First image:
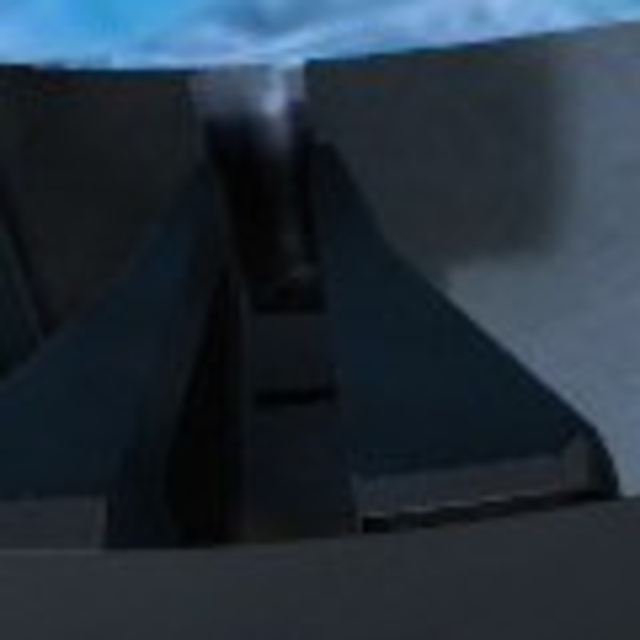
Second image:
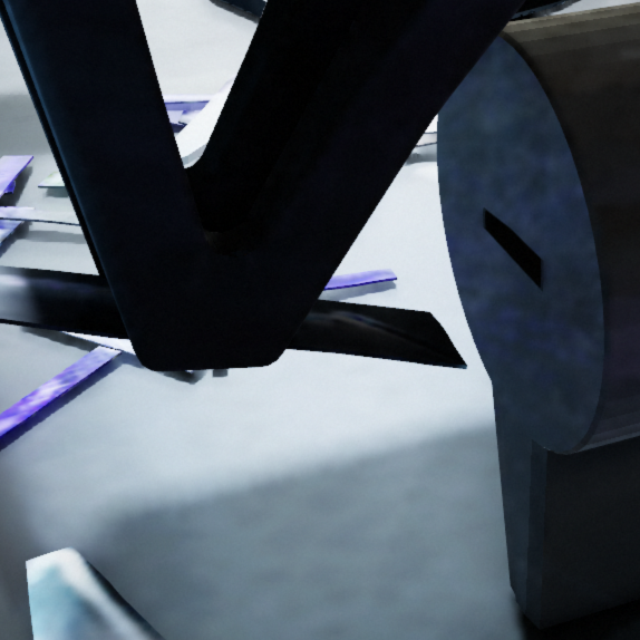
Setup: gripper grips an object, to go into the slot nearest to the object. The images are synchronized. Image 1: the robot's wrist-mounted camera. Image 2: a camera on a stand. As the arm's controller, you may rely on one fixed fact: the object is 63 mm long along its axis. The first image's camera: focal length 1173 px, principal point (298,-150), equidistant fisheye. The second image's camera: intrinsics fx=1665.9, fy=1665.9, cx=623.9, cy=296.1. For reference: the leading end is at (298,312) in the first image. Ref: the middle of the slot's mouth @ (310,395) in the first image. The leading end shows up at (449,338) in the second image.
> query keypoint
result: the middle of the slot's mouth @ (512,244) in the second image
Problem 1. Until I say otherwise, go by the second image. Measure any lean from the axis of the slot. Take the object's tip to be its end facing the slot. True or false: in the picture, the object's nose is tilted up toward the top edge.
False
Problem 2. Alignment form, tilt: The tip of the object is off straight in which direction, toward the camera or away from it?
The tip is off straight by 9.5° away from the camera.
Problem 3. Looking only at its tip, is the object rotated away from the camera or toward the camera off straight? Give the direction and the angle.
Away from the camera, 9.5°
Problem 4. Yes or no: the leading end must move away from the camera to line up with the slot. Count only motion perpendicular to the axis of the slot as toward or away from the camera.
No
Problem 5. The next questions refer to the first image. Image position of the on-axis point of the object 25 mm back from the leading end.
(279,220)
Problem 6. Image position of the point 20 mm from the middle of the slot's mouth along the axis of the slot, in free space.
(294,296)
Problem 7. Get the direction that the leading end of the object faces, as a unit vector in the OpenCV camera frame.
[0.10, 0.80, 0.59]
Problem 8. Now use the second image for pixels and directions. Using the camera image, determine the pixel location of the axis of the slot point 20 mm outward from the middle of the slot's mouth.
(348,278)
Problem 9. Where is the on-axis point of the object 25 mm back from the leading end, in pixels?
(244,317)
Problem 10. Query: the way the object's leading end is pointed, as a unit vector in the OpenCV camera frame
[0.85, 0.11, 0.52]
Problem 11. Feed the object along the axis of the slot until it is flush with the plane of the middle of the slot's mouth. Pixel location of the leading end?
(516,323)
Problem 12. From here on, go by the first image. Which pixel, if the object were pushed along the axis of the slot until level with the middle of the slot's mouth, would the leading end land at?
(304,353)
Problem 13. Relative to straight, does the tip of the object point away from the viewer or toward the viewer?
away
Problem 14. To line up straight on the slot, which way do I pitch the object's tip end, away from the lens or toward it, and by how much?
Toward the lens, 19.5°
